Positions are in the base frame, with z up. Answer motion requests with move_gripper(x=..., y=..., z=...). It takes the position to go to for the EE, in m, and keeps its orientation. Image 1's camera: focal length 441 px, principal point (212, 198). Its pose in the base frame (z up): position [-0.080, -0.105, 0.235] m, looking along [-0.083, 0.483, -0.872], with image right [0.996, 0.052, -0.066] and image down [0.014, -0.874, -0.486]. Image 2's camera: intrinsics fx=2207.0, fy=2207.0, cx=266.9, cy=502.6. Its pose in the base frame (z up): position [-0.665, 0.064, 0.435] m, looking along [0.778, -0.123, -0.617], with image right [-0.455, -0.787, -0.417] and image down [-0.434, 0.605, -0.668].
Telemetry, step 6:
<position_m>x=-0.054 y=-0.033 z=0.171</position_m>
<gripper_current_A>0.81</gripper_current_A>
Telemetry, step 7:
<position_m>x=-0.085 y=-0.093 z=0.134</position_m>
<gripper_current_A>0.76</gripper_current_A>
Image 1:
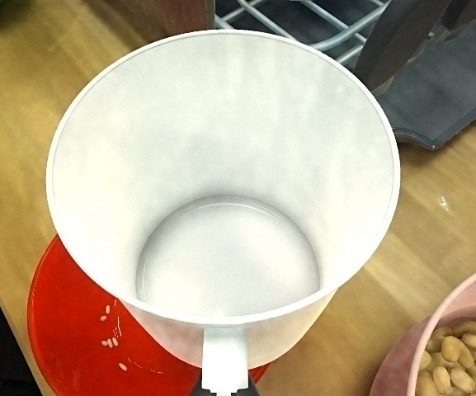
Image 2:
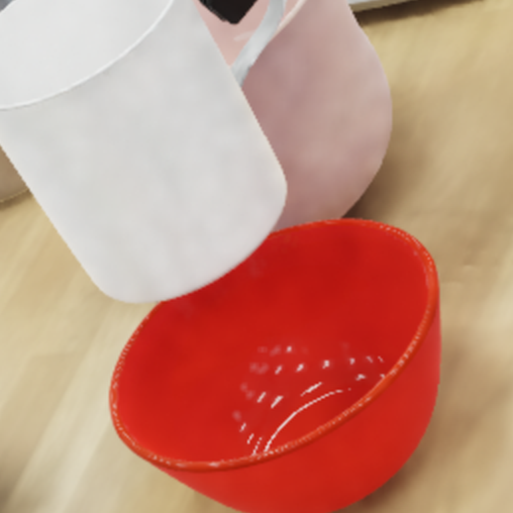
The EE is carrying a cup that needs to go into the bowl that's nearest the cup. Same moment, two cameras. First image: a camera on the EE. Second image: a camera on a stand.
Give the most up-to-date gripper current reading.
0.76 A
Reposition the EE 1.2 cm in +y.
move_gripper(x=-0.085, y=-0.081, z=0.134)
